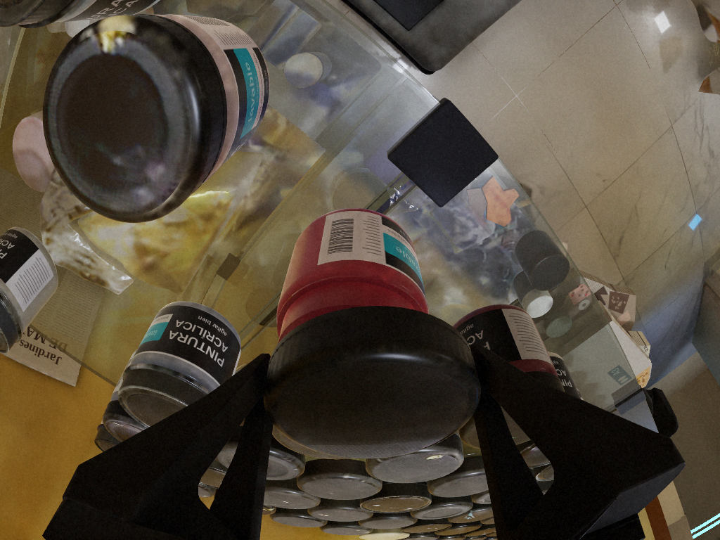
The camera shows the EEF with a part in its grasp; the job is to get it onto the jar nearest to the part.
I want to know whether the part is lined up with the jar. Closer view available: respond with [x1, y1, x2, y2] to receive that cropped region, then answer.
[150, 130, 560, 540]
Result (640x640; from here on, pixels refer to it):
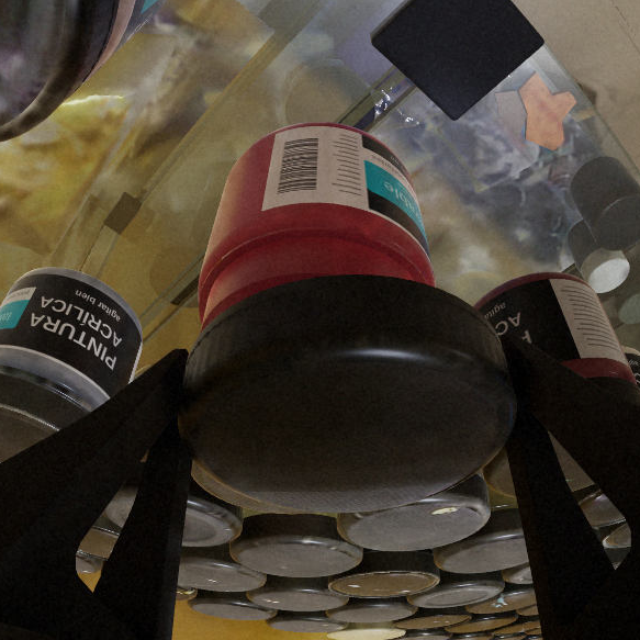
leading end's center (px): (346, 392)
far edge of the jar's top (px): (316, 420)
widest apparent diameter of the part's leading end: 318 px
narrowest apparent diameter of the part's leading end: 191 px
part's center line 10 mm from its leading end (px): (348, 431)
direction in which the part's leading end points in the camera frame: [-0.02, -0.59, 0.81]
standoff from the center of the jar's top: 21 mm
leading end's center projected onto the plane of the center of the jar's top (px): (344, 322)
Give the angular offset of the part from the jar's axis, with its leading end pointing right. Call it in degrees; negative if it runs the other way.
-1
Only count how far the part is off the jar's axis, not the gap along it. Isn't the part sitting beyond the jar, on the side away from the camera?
No
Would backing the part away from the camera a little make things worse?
No
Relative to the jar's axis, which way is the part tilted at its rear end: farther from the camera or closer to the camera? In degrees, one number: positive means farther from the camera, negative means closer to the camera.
-1
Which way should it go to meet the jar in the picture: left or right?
Left
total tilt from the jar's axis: 2 deg
